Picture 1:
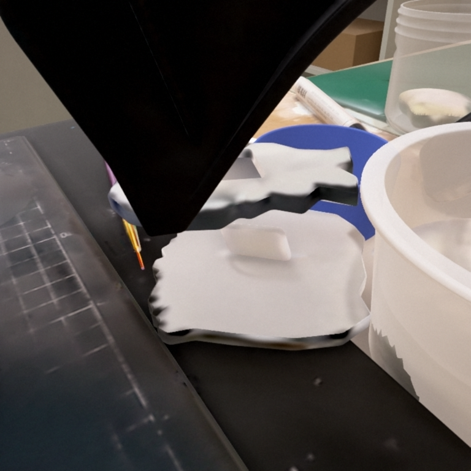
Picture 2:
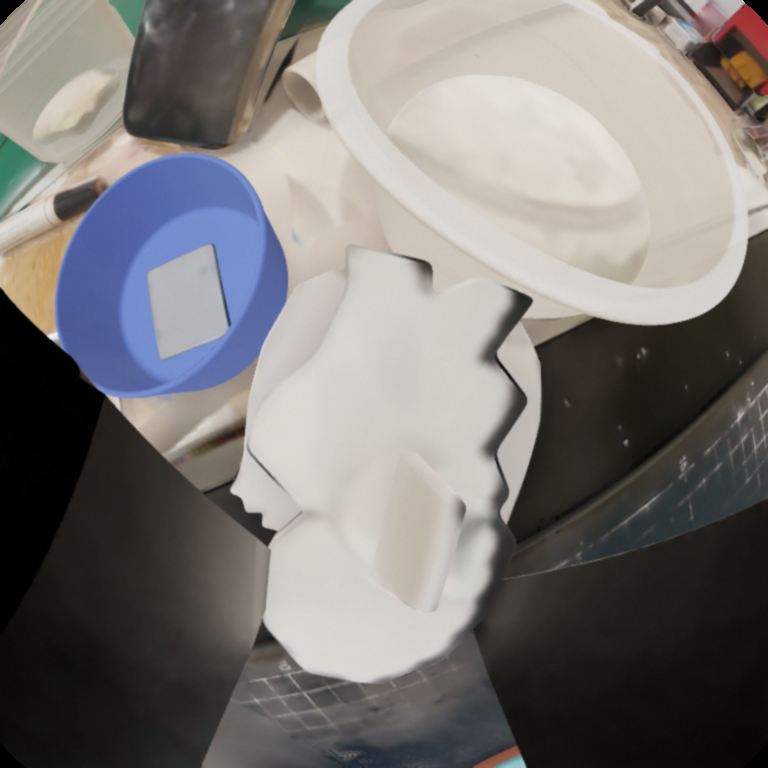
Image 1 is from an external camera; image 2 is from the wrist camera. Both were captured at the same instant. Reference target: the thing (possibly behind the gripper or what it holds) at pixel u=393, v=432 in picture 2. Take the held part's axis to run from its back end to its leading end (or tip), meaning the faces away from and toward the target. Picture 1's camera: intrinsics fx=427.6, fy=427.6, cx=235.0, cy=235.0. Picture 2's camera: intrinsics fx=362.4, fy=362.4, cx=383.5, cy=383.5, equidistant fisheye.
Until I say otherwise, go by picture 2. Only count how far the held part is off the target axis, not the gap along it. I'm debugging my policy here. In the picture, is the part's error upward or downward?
Downward
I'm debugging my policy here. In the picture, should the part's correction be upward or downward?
Upward
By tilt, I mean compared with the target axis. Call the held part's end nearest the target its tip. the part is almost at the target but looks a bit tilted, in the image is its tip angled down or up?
its tip is angled up.
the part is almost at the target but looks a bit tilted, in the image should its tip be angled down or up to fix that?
its tip should be angled down.
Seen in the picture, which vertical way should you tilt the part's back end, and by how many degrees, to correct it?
Up, 5.2°
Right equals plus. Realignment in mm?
2 mm
